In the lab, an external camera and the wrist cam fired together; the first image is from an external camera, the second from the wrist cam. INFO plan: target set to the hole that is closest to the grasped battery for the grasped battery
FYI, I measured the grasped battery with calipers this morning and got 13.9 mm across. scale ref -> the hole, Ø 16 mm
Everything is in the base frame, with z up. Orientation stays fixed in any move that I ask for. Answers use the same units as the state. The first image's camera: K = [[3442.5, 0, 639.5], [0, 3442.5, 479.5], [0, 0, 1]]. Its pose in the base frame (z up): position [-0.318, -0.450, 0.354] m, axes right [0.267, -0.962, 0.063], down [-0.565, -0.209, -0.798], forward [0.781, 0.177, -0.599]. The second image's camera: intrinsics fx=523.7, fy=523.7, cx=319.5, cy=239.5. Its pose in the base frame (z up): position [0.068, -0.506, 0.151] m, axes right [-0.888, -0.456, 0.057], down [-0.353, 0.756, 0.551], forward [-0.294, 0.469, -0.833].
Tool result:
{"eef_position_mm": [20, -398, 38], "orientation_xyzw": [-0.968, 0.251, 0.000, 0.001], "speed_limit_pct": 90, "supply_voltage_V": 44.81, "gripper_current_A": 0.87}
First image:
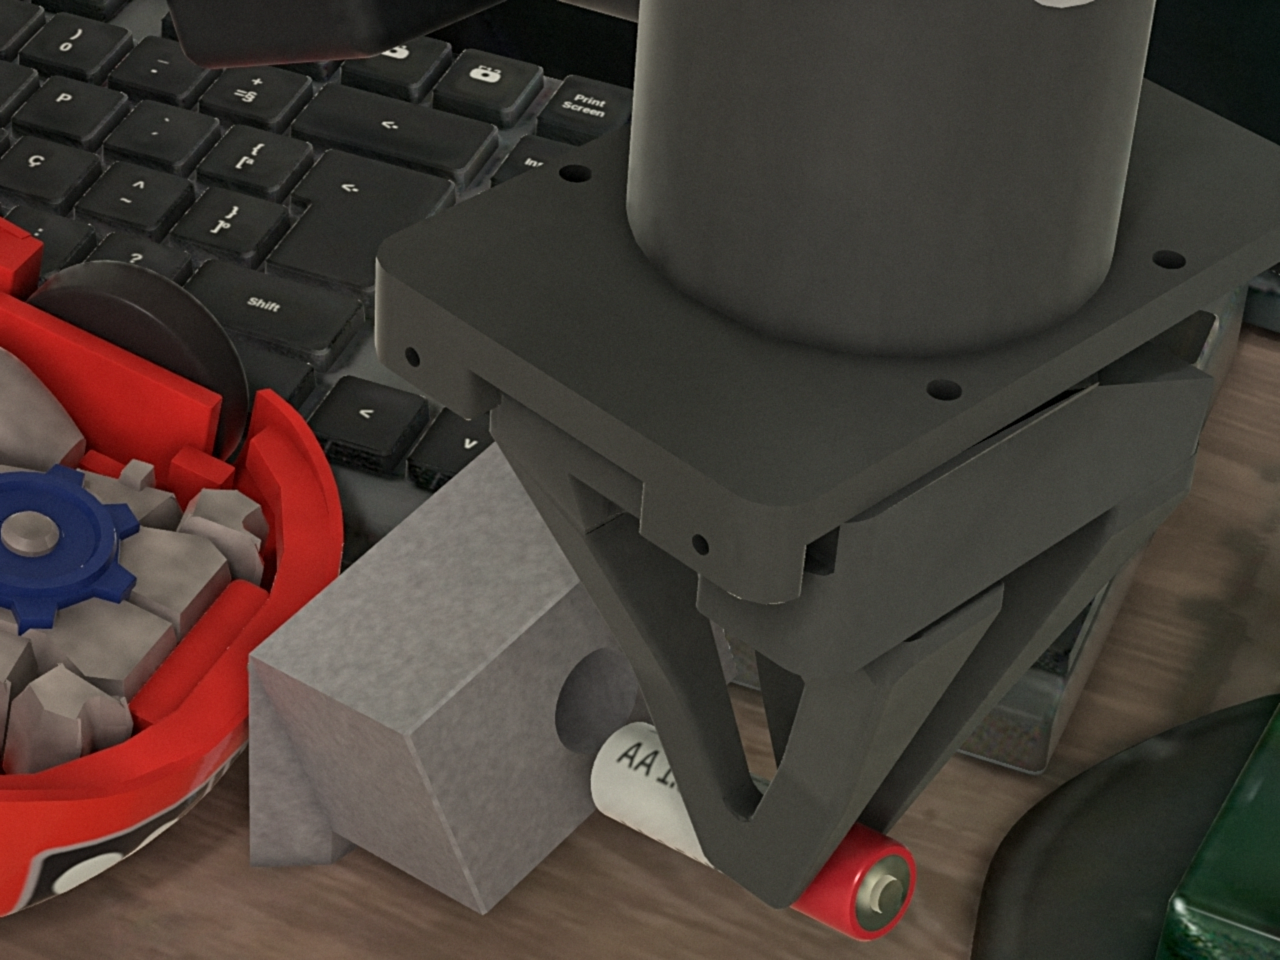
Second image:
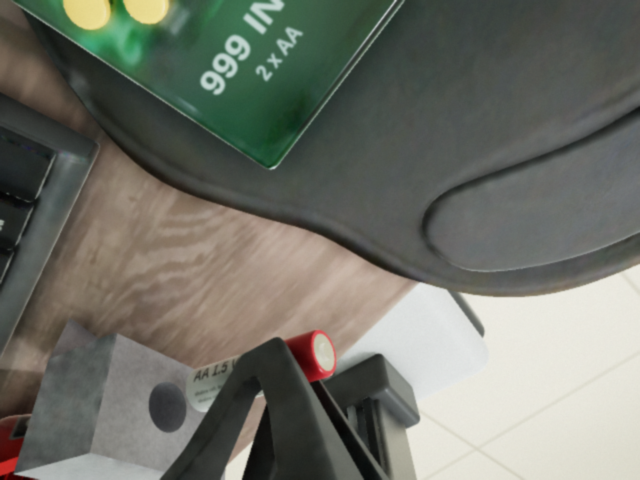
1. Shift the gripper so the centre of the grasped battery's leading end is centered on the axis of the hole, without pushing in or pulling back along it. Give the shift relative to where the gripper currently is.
[4, -1, 6]
